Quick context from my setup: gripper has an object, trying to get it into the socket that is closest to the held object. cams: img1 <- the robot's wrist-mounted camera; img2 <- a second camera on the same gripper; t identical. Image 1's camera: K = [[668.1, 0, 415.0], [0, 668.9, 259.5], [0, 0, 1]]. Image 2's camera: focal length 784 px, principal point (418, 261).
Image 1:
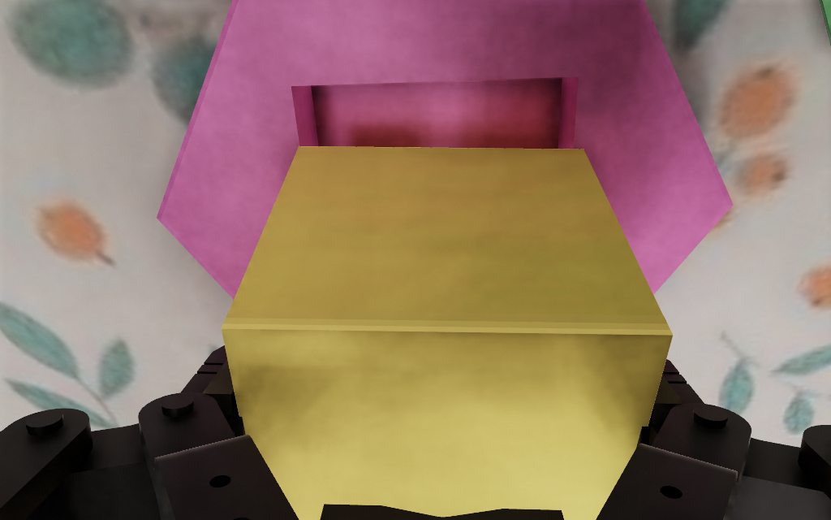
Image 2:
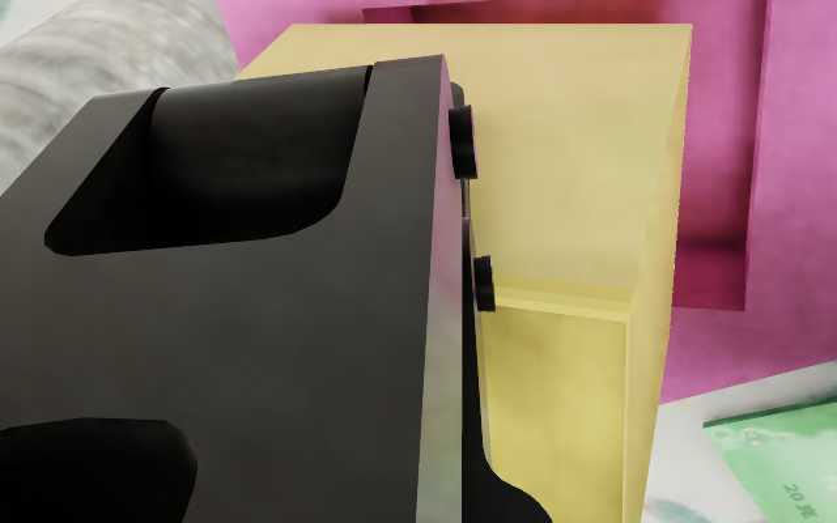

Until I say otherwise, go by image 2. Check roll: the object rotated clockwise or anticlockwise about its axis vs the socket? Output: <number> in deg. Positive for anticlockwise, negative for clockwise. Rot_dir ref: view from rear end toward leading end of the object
-2

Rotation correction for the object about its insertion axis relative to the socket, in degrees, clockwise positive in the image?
-2

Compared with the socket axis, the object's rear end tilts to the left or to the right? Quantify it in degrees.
left, 1°

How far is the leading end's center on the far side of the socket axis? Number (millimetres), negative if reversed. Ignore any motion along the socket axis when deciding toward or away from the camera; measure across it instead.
+5.1

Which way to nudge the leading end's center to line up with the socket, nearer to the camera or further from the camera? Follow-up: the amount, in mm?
nearer, 5.1 mm

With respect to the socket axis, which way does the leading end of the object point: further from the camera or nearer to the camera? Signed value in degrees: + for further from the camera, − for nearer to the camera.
-1

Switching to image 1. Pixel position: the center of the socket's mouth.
(438, 212)

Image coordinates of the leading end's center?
(439, 269)

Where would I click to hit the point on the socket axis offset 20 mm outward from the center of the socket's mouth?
(437, 251)

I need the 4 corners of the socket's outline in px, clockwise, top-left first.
(290, 86), (581, 76), (559, 316), (324, 319)

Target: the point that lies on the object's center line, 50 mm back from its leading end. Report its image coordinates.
(438, 405)

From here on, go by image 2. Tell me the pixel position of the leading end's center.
(491, 192)

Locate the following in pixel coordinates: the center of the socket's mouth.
(563, 168)

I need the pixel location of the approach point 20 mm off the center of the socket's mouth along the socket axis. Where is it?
(543, 227)

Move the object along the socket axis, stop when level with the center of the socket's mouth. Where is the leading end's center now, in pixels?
(501, 168)

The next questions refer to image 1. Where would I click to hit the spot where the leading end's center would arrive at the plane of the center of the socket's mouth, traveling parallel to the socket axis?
(439, 252)

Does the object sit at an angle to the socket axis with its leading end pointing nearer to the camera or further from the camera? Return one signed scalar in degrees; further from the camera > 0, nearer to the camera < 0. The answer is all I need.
-1

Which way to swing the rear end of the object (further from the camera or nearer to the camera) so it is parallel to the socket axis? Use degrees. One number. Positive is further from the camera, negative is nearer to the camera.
-1
